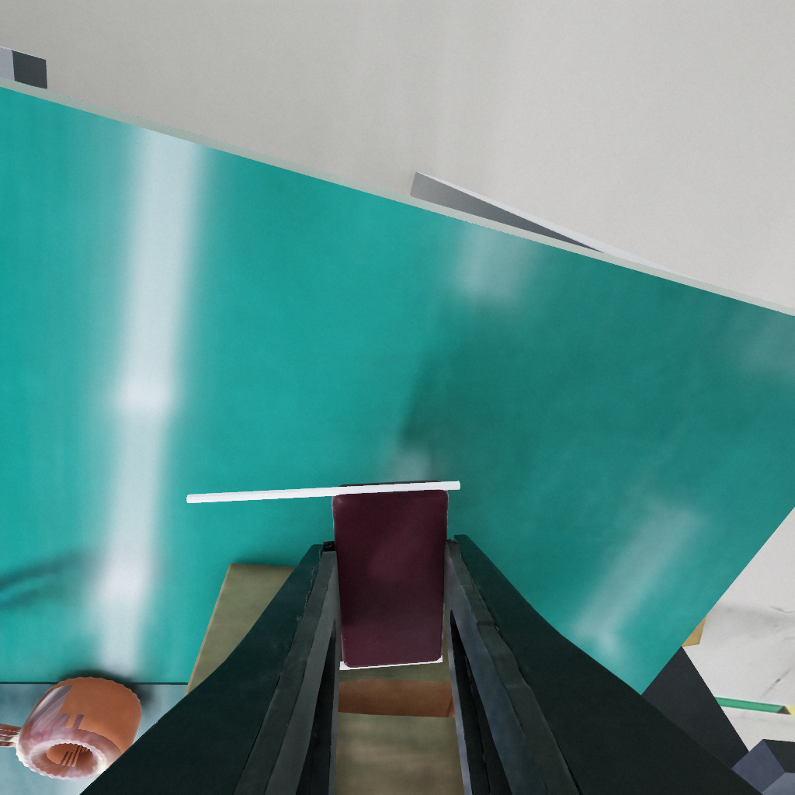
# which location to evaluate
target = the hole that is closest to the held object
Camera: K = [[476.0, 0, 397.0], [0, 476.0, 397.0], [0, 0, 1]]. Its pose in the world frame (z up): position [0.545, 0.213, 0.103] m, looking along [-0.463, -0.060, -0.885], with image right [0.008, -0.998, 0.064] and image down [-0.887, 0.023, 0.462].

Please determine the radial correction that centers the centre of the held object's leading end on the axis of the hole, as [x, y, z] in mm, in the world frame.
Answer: [-0.9, -6.2, -1.1]
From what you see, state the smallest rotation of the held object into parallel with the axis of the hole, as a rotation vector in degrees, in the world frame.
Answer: [-1, -10, -9]
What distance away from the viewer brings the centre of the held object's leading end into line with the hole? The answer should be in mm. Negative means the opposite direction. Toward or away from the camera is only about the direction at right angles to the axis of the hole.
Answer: 2
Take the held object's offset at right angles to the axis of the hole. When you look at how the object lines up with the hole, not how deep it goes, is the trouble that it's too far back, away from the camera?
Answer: No
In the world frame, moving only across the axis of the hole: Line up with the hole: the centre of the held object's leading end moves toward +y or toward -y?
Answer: -y
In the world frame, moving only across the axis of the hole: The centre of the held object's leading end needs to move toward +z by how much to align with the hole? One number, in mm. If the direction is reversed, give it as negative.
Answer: -1
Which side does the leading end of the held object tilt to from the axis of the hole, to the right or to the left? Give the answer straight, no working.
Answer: Right
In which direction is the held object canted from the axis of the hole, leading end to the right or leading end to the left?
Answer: Right
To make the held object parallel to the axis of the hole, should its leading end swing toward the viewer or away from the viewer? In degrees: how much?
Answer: 8 degrees away
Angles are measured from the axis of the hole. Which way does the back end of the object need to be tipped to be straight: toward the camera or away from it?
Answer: The back end needs to be tipped toward the camera.
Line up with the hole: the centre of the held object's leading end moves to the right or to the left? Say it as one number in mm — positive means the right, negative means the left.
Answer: 6
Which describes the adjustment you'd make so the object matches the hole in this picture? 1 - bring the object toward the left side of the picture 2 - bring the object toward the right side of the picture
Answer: 2
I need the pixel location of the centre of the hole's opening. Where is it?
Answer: x=362, y=695
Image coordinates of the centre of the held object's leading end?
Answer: x=339, y=667
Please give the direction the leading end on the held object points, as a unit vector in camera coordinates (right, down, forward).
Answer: [0.02, 0.95, 0.31]
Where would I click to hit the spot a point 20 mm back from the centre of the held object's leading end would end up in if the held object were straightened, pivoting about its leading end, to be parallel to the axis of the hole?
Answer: x=349, y=604
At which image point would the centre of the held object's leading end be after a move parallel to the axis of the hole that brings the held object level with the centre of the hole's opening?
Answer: x=335, y=699
